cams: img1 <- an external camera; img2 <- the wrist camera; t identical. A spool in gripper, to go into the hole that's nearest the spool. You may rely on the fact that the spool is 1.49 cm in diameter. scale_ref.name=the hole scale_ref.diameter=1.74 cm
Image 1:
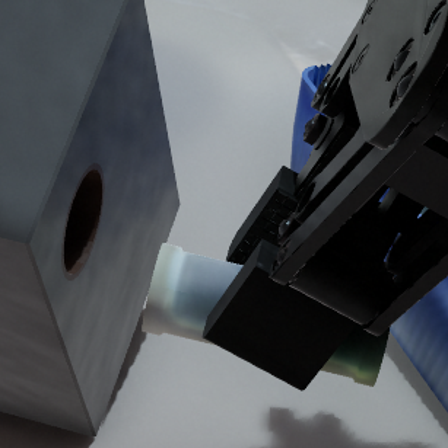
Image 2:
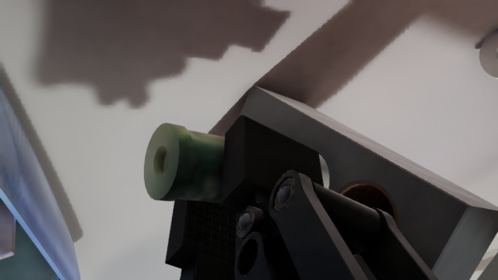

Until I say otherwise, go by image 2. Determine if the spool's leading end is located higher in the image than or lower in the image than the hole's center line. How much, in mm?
higher, 7.4 mm
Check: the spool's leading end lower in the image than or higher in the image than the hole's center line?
higher
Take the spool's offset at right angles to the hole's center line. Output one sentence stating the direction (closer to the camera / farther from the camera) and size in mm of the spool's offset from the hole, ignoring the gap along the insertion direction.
The spool is 8.6 mm farther from the camera.
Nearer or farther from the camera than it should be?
farther
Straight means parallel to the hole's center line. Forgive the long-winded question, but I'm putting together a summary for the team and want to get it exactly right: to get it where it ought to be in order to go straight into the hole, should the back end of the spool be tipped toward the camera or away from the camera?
Toward
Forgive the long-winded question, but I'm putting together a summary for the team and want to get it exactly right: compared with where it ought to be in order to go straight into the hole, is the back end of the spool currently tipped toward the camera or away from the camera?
Away
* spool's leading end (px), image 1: [152, 287]
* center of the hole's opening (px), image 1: [83, 222]
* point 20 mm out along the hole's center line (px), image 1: [201, 249]
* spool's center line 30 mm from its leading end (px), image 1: [332, 329]
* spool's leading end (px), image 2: [306, 181]
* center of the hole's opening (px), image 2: [360, 219]
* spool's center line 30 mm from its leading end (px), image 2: [198, 166]
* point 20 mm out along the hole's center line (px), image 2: [311, 215]
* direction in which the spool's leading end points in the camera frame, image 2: [0.80, 0.15, 0.58]
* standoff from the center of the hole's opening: 11.7 mm
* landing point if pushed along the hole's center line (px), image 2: [334, 186]
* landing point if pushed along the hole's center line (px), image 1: [86, 270]
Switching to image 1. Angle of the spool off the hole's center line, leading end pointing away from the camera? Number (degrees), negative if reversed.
-9.9
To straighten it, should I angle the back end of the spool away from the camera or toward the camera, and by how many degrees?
Toward the camera, 9.9 degrees
